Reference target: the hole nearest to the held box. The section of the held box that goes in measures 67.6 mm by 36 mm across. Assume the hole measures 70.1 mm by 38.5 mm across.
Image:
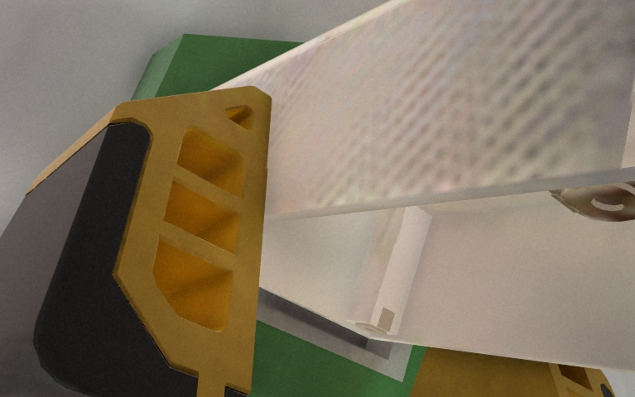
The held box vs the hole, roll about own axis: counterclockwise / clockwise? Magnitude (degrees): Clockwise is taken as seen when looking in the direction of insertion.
0 degrees

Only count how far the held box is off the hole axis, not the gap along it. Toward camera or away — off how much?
15.8 mm toward the camera.

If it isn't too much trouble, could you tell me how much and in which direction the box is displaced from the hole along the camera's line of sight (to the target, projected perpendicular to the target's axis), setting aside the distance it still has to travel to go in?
15.8 mm toward the camera

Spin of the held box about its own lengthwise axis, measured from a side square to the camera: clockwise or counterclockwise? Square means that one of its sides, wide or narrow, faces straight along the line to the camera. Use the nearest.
clockwise

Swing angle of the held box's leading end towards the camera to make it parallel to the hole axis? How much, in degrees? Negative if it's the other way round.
+1
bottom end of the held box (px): [293, 222]
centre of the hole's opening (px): [318, 251]
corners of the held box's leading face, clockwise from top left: [206, 89], [410, 216], [369, 338], [142, 231]
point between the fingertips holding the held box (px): [382, 186]
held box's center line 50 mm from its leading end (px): [439, 215]
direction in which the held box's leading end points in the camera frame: [-0.56, 0.06, 0.83]
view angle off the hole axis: 35 degrees

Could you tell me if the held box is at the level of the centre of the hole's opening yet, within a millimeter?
no
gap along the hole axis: 12.2 mm
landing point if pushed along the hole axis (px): [268, 224]
